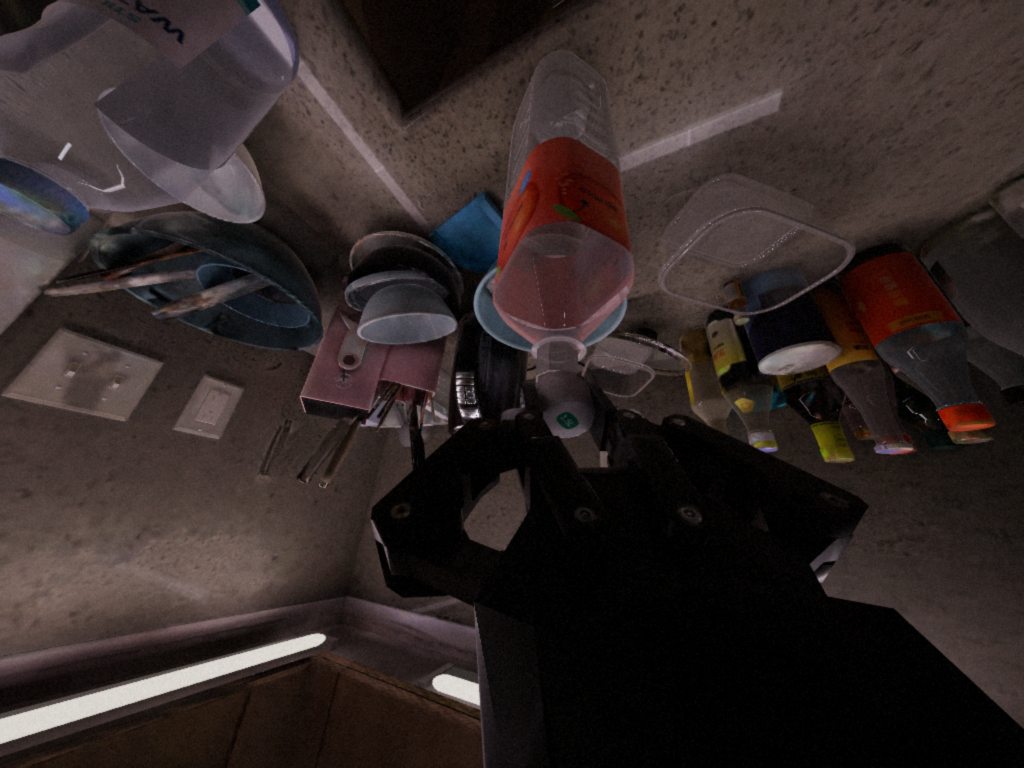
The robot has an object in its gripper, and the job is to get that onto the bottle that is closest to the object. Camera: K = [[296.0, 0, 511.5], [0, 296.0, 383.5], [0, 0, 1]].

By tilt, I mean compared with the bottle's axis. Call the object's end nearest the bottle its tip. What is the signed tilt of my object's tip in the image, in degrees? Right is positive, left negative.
-9.0°
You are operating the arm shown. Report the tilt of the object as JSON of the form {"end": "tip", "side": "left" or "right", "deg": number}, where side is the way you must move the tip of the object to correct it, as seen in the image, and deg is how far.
{"end": "tip", "side": "right", "deg": 9.0}
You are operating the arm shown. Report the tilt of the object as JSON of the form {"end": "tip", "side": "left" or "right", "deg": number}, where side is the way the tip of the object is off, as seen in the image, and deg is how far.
{"end": "tip", "side": "left", "deg": 9.0}
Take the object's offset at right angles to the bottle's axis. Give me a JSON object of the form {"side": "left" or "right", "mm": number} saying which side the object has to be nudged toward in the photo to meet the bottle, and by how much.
{"side": "left", "mm": 2}
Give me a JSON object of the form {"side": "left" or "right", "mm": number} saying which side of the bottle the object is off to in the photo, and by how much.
{"side": "right", "mm": 2}
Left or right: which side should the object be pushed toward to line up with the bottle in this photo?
left
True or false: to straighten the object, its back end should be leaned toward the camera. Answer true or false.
false
